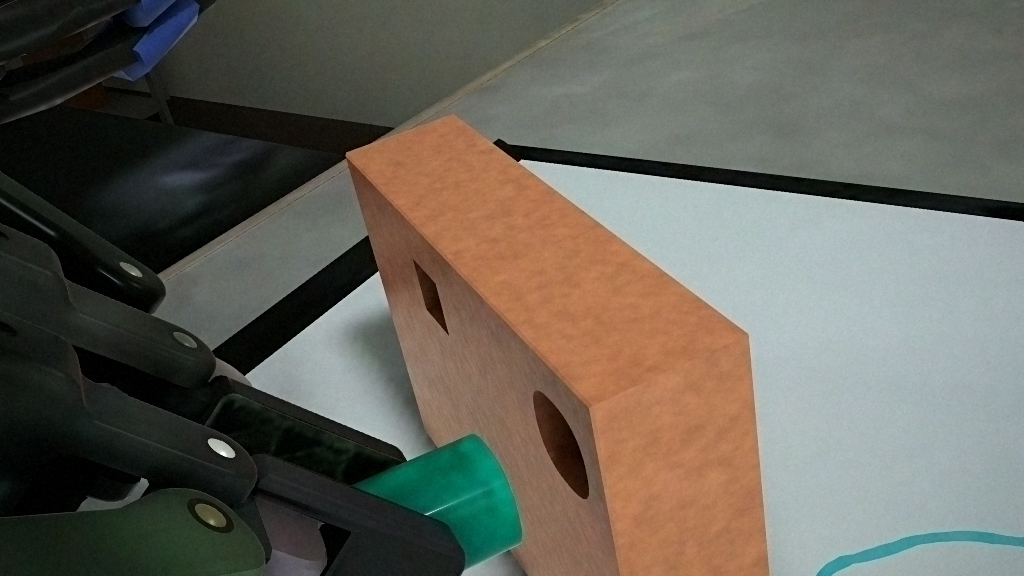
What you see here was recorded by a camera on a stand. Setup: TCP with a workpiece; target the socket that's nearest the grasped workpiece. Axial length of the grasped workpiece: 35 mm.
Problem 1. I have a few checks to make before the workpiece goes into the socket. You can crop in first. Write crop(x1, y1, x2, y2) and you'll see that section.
crop(380, 296, 660, 576)
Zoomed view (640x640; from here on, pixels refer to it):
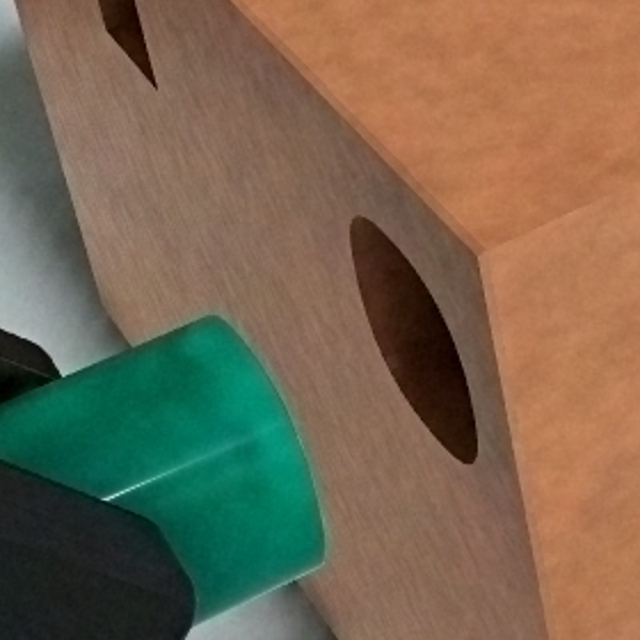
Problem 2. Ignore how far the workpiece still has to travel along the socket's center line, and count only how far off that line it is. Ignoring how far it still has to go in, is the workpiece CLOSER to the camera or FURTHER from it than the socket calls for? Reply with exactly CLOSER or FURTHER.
CLOSER
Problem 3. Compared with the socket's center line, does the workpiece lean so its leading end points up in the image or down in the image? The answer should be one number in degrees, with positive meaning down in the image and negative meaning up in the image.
1
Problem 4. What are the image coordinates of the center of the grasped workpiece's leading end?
(268, 438)
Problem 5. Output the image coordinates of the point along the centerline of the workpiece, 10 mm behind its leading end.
(141, 495)
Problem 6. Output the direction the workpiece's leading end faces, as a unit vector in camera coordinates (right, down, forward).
[0.89, -0.35, 0.29]
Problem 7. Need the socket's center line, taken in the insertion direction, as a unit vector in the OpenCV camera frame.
[0.89, -0.37, 0.28]
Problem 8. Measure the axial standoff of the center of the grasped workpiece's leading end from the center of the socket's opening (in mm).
14.4 mm
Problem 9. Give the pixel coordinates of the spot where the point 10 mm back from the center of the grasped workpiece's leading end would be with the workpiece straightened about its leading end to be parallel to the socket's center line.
(141, 497)
